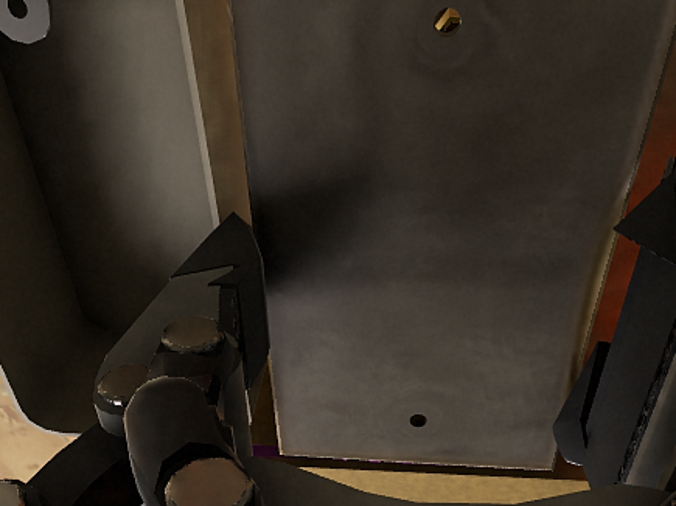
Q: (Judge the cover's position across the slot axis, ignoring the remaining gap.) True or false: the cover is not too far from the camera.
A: True
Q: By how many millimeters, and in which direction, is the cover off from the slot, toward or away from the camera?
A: 2 mm toward the camera
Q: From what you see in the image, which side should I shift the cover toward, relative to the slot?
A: The left
